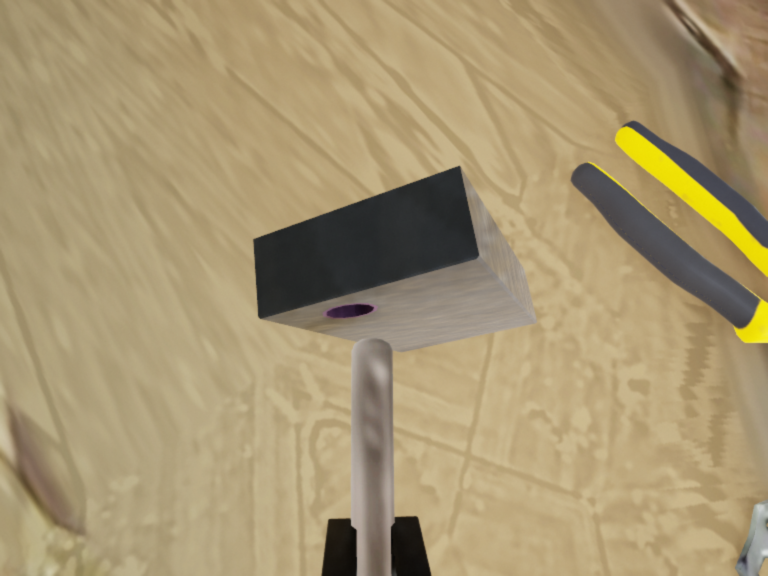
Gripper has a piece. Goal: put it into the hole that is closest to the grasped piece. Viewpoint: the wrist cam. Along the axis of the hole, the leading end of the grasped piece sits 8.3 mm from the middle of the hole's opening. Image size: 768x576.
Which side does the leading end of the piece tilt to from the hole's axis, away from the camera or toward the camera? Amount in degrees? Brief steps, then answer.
If it were straight, the piece would be seen about 79° from end-on
It's seen about 85° from end-on
Its back end leans 85 - 79 = 6° away from the camera, so its leading end points toward the camera
=> 6 deg toward
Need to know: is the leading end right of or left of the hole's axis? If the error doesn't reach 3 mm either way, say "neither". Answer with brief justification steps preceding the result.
Leading end at (371, 337), hole at (350, 311)
Gap along the axis ≈ 8.3 mm
Pushed straight in, it lands at (367, 310)
Its miss has a component of 17.5 px right
Scale that way ≈ 3.36 px/mm
Offset = 17.5 / 3.36 = 5.2 mm
=> right
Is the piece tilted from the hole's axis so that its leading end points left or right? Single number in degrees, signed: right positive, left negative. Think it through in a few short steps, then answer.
Leading end at (371, 337)
50 mm back along its center line: (374, 519)
If it were straight, that would be at (396, 522)
The difference has a component of 22.1 px left
At about 3.71 px/mm, that's 22.1 / 3.71 = 6.0 mm
Its back end leans asin(6.0 / 50) = 7° that way, so its leading end points right
=> 7
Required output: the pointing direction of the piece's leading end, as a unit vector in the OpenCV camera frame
[-0.02, -0.98, 0.19]
